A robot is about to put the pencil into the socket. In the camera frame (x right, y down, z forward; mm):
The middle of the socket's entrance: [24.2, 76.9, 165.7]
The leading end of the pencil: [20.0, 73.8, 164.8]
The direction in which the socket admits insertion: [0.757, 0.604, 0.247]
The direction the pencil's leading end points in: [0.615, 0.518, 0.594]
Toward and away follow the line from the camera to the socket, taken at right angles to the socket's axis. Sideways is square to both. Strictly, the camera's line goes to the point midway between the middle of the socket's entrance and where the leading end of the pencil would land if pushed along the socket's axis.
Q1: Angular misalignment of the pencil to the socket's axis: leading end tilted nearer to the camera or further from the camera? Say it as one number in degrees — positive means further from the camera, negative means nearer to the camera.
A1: +22

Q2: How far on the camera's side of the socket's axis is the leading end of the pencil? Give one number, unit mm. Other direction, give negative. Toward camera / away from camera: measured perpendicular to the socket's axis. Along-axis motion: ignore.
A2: -0.4

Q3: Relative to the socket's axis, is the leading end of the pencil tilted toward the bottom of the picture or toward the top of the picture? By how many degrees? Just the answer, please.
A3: 5° up
